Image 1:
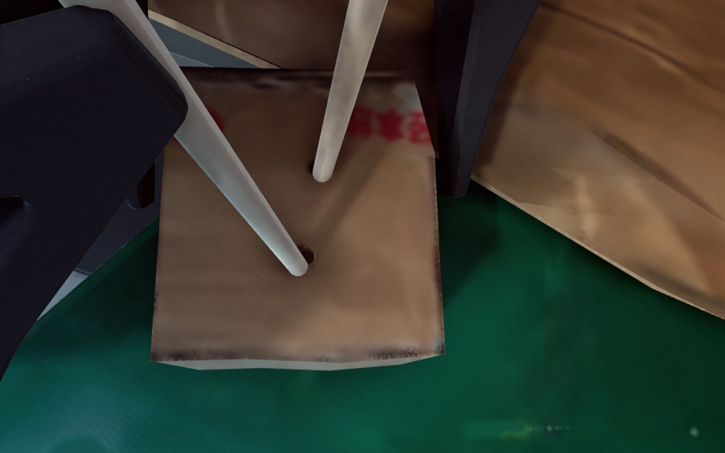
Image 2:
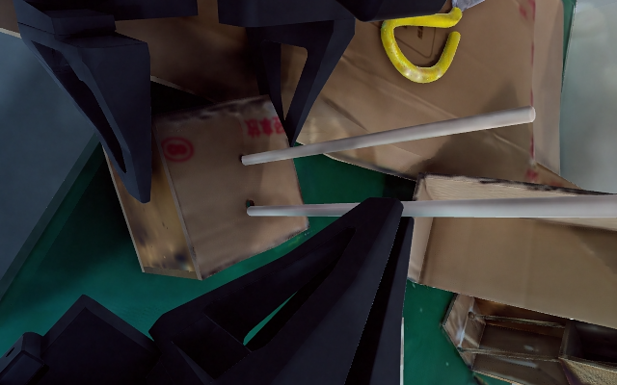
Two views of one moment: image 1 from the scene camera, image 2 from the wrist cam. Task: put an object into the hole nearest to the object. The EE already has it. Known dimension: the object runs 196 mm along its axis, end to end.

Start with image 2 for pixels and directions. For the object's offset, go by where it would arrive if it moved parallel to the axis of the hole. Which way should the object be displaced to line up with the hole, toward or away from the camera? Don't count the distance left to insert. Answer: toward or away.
away

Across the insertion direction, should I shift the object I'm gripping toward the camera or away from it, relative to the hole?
I should shift it away from the camera.

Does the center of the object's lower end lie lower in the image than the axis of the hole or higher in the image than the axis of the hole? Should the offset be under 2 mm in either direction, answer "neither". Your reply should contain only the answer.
Lower

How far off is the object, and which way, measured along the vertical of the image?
3 mm toward the bottom

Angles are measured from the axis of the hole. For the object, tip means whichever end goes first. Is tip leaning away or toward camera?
away

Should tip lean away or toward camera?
toward
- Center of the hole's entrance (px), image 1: (305, 256)
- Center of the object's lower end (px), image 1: (298, 267)
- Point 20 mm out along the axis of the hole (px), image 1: (304, 239)
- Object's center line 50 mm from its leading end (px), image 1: (253, 207)
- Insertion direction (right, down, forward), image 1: [-0.08, 0.23, 0.97]
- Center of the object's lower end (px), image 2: (250, 211)
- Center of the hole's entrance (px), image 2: (250, 204)
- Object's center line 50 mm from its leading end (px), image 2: (306, 210)
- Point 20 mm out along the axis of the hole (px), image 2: (274, 203)
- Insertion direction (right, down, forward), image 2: [-0.66, 0.04, 0.75]
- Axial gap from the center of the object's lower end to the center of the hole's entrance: 1 mm
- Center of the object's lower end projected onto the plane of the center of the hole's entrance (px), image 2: (249, 211)
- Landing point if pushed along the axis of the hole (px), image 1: (298, 267)

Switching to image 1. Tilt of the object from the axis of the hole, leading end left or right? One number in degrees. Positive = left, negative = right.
-7

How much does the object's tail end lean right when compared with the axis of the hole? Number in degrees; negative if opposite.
-7

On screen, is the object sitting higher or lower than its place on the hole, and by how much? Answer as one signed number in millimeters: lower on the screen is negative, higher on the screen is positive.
-3 mm

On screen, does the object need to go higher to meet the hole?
Yes
